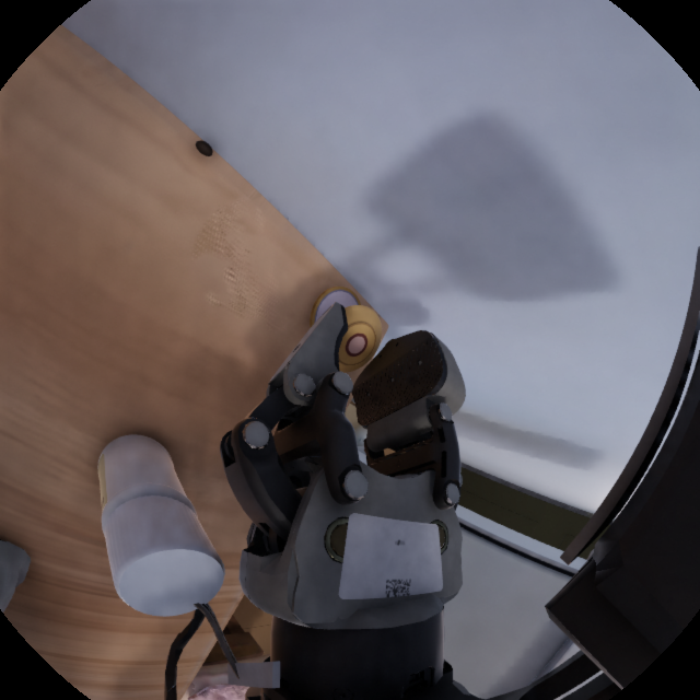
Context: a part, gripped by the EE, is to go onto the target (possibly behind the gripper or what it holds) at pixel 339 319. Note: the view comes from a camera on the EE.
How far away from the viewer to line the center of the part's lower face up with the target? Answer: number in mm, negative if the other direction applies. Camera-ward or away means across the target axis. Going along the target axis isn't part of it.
+7

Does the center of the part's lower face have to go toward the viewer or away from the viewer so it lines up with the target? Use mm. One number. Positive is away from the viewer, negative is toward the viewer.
+7

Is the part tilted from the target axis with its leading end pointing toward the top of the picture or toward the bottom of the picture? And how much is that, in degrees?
16 degrees up

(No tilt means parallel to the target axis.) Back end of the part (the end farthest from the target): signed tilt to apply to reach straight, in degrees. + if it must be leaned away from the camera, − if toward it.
8°

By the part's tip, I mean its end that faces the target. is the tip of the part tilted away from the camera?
yes

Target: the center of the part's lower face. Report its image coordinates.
[351, 340]

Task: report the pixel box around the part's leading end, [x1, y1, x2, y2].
[317, 305, 381, 372]

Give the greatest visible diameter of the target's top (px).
66

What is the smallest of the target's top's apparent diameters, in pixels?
49

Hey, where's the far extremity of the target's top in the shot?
[361, 325]

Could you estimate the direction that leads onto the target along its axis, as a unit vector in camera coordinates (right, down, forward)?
[-0.68, -0.20, 0.70]

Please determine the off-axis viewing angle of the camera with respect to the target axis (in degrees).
42

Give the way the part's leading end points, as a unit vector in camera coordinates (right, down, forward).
[-0.49, -0.44, 0.75]

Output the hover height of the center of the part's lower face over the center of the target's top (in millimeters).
20

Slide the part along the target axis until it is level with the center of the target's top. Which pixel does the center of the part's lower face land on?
[326, 334]

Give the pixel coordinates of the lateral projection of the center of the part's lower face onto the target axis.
[364, 324]

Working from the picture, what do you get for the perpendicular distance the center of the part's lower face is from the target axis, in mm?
12
